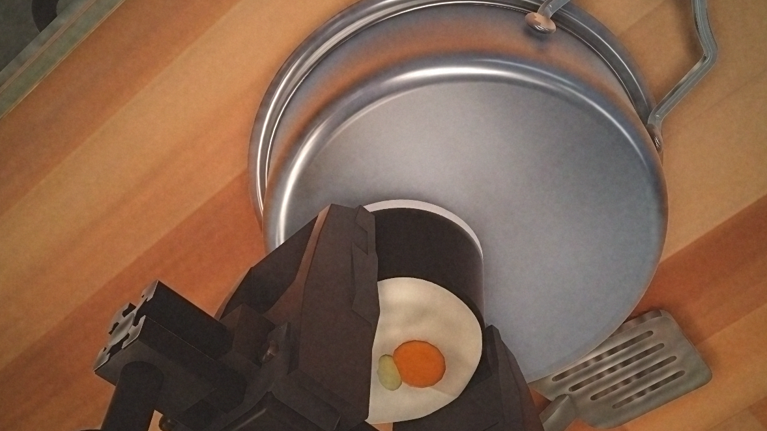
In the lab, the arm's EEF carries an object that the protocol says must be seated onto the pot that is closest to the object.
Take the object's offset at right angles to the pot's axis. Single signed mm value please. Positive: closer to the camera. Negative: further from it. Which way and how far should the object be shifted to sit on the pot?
-3
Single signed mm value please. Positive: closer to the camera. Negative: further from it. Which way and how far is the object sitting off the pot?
3
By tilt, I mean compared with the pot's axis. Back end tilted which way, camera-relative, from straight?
Away from the camera.
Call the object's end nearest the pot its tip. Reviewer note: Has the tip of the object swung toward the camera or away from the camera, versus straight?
The tip has swung 9° toward the camera.
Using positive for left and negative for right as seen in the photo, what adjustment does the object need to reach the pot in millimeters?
-15 mm
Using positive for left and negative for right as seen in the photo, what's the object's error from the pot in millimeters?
+15 mm
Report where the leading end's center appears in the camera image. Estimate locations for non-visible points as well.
[394, 268]
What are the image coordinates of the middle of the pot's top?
[467, 249]
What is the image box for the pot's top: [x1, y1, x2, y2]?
[271, 65, 662, 397]
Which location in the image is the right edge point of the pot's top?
[663, 228]
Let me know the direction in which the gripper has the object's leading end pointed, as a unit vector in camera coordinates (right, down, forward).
[0.04, -0.65, 0.76]
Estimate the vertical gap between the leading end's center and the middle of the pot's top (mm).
9 mm
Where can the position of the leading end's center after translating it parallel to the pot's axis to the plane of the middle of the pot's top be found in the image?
[393, 244]
